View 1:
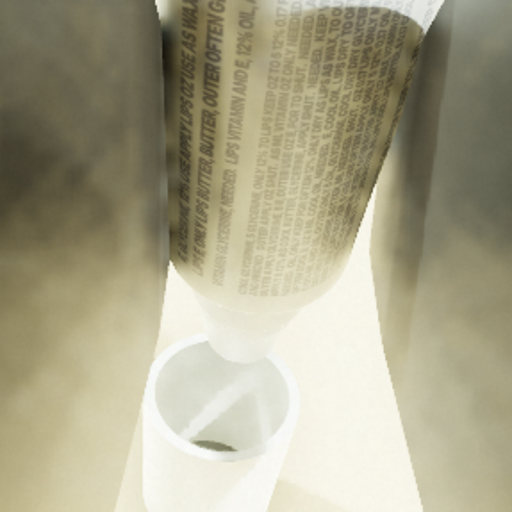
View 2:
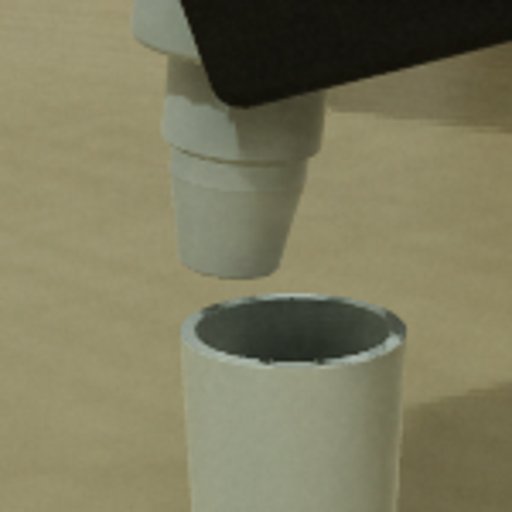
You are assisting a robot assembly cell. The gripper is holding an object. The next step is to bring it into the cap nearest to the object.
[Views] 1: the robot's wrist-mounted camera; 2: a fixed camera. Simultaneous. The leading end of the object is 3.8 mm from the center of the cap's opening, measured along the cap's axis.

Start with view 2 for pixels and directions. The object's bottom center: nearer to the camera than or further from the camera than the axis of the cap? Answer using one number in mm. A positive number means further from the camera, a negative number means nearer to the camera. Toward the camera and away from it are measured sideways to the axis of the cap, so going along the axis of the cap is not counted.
+1.7

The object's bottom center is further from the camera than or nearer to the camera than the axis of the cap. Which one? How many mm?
1.7 mm further

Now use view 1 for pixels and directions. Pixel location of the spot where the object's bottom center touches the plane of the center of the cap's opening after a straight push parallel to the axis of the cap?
[236, 358]

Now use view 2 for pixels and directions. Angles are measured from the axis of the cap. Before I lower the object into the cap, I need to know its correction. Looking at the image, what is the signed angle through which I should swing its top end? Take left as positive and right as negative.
6°

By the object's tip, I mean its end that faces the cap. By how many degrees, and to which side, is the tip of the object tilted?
6° to the left

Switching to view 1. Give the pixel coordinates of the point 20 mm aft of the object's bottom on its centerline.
[264, 205]

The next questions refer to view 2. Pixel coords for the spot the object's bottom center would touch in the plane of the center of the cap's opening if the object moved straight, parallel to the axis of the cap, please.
[228, 321]

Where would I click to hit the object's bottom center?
[227, 268]

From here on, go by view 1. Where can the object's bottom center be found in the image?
[241, 335]

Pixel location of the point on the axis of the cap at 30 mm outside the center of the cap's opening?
[264, 165]

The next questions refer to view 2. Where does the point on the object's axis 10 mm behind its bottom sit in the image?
[242, 126]

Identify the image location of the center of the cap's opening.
[292, 328]

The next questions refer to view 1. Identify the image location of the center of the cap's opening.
[222, 394]

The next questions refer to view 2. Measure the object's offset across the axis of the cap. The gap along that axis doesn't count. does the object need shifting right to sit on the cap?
yes

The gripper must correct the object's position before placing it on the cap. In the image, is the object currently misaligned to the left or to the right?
To the left

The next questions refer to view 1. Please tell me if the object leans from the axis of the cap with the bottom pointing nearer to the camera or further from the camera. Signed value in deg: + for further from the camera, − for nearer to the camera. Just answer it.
+7

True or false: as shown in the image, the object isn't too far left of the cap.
True

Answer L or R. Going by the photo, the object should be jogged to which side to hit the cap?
L

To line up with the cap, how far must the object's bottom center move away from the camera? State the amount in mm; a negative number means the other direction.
-4.5

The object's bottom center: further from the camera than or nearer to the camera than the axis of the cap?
further
